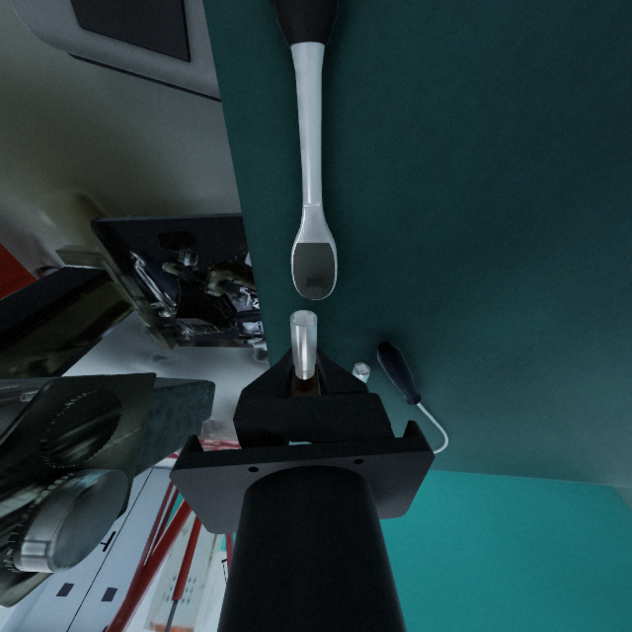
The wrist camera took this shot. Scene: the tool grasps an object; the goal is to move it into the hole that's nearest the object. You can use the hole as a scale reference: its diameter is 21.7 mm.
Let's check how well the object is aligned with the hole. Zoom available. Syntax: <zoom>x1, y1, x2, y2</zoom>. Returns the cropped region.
<zoom>250, 300, 360, 410</zoom>
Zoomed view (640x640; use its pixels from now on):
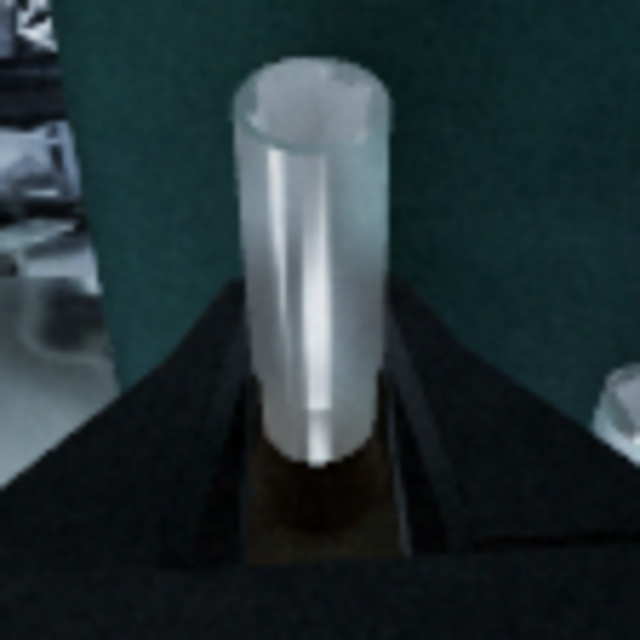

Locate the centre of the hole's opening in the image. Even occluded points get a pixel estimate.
[317, 469]

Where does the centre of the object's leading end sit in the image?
[319, 419]

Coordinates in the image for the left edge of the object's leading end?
[263, 421]

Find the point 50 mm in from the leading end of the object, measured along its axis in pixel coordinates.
[313, 185]

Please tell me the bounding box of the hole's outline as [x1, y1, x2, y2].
[248, 409, 386, 534]

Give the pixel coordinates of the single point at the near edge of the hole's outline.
[318, 535]

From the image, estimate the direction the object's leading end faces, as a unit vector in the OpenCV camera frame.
[-0.02, 0.80, 0.60]

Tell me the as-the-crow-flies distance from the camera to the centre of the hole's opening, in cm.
19.6 cm

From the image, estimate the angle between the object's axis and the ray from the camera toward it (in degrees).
38°

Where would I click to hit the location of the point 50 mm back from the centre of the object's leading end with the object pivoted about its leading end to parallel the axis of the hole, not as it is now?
[316, 208]

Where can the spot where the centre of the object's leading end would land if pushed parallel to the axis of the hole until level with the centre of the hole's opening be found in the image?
[319, 422]

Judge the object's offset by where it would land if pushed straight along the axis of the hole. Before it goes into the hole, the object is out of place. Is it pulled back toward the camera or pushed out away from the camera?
Pushed out

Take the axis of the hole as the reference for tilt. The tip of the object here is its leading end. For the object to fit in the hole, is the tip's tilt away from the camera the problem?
No

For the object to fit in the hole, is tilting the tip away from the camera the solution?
Yes

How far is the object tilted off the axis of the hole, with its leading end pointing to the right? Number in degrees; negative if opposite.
0
